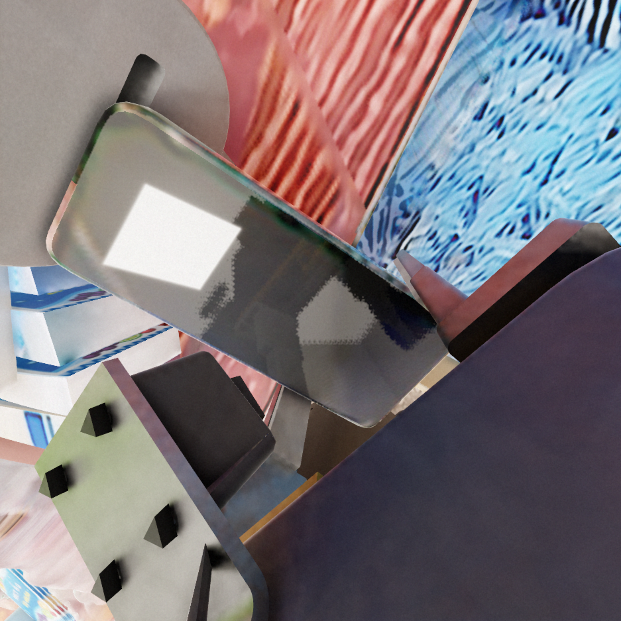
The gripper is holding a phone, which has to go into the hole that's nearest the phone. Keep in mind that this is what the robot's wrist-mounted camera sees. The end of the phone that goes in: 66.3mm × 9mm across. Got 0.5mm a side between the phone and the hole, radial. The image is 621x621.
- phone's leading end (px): (78, 177)
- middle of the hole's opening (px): (110, 154)
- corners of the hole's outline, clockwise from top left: (139, 50), (167, 69), (88, 230), (58, 231)
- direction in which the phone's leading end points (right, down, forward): [-0.76, -0.53, -0.38]
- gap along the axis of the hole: 2 mm
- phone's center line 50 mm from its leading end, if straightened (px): (190, 281)
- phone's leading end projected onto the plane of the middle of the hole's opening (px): (74, 174)

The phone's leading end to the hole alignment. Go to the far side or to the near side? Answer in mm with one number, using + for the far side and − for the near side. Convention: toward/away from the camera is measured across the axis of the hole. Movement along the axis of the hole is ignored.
1

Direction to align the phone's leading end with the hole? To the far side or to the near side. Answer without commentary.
far side

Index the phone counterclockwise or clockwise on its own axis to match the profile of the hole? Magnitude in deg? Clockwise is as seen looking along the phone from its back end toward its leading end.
counterclockwise, 1°

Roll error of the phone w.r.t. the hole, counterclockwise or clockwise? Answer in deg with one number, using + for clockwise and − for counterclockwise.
1

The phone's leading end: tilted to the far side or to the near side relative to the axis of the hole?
near side
